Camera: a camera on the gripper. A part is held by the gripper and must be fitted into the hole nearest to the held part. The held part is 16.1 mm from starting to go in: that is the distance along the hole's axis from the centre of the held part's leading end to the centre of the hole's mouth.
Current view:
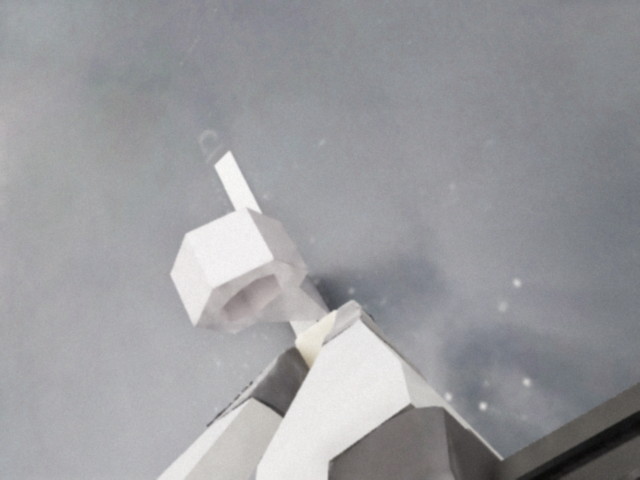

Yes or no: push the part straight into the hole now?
No. Tilt the part's rear end 3° left and 13° closer to the camera, pivoting on its leading end. Move the part 11.8 mm left and 2.9 mm farther from the camera. Then guide it straight in.
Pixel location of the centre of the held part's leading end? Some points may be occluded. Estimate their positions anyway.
(318, 322)
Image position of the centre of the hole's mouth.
(252, 298)
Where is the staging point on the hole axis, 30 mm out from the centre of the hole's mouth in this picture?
(303, 397)
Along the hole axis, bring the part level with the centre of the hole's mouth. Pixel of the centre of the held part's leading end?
(290, 272)
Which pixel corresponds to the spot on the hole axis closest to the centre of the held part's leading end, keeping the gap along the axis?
(278, 349)
